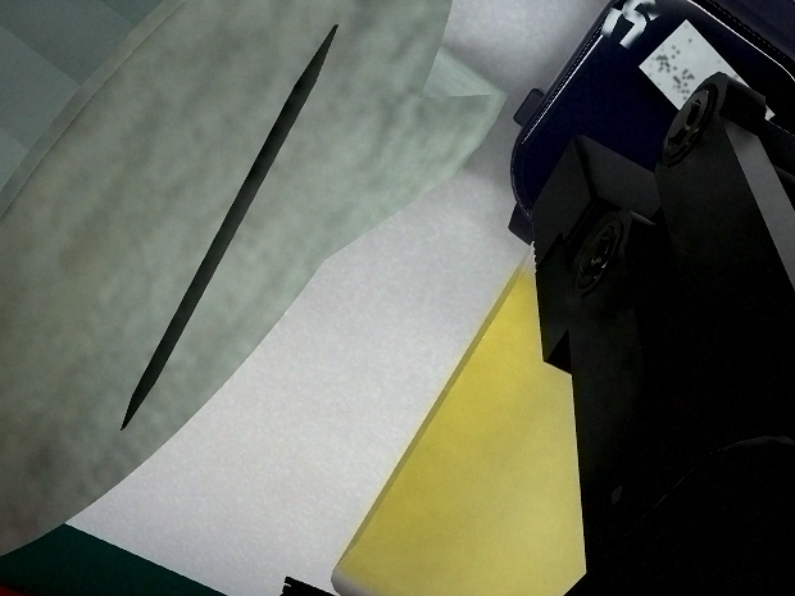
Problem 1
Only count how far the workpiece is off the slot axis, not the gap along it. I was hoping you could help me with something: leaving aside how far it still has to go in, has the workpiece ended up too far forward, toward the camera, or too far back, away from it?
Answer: back
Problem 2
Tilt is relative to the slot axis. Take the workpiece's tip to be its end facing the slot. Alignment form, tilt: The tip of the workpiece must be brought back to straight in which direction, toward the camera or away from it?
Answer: The tip must be brought back 3° away from the camera.
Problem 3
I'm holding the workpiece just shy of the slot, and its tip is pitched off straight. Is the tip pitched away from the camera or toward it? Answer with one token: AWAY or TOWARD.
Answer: TOWARD
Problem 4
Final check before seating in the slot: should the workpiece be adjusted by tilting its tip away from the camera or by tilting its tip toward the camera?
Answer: It should be adjusted by tilting its tip 3° away from the camera.
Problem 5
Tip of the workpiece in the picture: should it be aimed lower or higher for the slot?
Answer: higher
